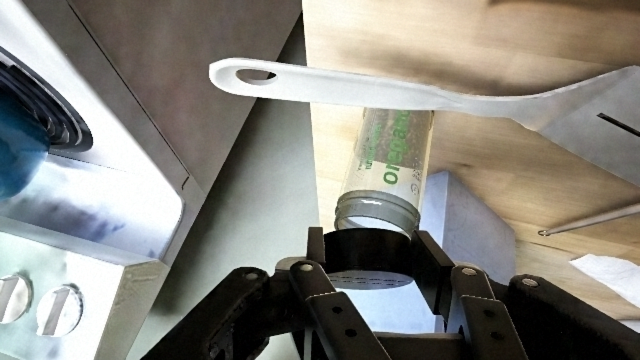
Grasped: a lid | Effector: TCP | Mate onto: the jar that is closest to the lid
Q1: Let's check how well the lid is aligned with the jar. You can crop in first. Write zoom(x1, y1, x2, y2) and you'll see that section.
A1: zoom(250, 150, 450, 350)
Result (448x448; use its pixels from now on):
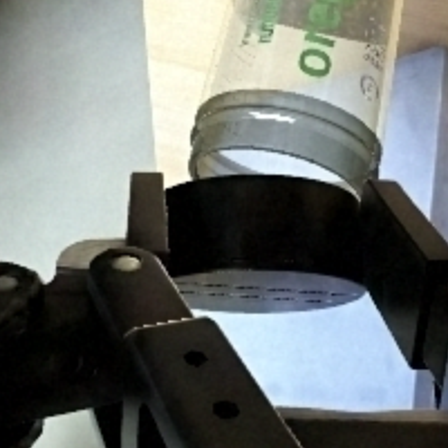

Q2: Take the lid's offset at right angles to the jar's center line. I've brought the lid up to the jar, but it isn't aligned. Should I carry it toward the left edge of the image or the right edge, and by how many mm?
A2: The right edge, 4 mm

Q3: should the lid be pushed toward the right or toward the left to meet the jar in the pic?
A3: toward the right

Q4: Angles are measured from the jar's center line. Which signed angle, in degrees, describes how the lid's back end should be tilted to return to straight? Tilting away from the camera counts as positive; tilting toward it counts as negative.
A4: -4°

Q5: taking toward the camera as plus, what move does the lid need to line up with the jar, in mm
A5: -4 mm

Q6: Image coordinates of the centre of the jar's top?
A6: (274, 190)

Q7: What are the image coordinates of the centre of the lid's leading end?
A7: (251, 209)

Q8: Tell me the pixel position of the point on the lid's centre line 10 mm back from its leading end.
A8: (253, 251)

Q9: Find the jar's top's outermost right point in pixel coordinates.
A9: (367, 212)

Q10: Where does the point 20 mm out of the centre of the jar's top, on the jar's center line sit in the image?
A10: (258, 268)

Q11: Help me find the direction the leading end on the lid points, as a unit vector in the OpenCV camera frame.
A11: [0.02, -0.88, 0.47]

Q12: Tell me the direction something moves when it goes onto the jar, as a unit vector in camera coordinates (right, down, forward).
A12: [0.27, -0.82, 0.50]

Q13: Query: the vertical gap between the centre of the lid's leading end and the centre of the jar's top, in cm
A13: 0.8 cm

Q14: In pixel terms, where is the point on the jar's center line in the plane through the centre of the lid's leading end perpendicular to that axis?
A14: (268, 219)

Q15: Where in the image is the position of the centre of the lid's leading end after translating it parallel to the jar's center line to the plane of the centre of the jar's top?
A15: (258, 179)

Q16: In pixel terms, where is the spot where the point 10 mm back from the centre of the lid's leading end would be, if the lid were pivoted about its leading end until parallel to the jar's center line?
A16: (242, 249)
